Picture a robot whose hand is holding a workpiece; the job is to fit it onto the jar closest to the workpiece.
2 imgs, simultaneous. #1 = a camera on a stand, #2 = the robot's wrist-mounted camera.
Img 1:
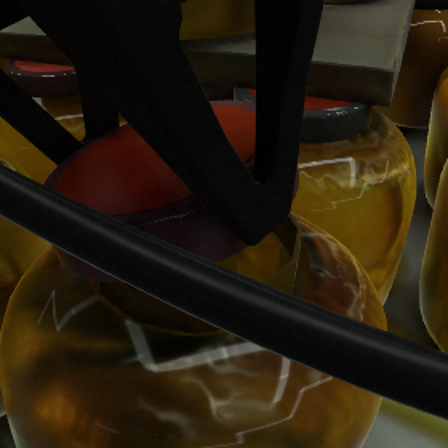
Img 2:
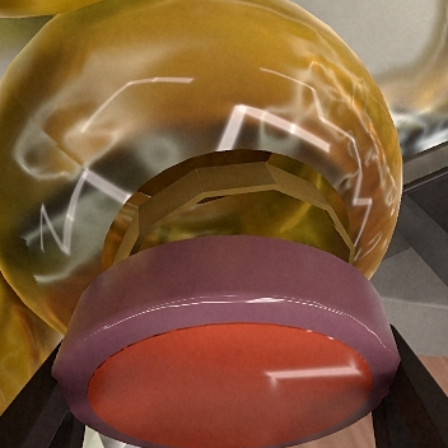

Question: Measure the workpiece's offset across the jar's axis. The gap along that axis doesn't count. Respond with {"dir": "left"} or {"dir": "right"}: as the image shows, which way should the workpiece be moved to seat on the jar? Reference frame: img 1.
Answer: {"dir": "right"}

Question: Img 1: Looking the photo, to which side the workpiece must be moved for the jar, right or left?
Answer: Right

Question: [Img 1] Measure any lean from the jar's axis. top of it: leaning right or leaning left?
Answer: left

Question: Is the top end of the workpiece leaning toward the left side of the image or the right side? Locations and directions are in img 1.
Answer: Left side

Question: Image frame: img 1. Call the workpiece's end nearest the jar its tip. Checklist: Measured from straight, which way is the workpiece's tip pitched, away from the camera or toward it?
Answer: The tip is pitched 2° toward the camera.

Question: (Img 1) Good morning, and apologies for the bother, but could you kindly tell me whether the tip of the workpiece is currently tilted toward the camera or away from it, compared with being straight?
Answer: Toward
